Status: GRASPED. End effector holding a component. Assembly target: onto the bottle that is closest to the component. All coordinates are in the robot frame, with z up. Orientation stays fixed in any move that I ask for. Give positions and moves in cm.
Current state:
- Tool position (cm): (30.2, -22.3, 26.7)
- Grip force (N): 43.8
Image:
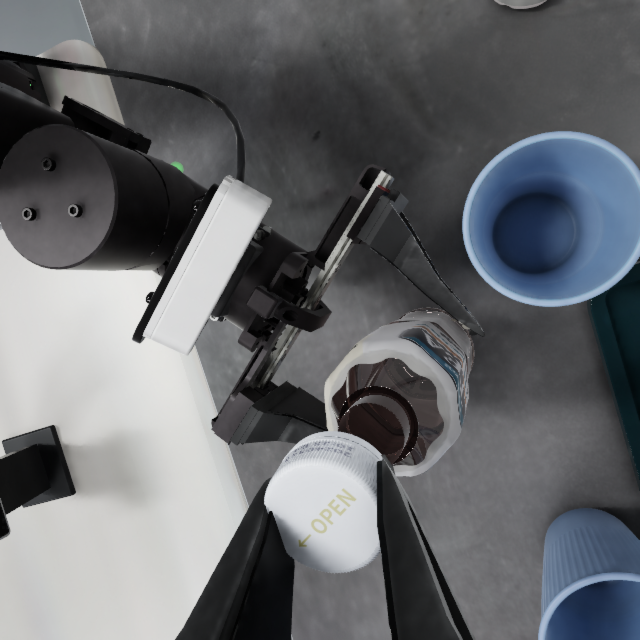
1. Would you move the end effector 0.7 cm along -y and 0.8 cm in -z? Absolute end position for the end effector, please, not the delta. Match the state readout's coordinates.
(30.2, -23.0, 25.9)
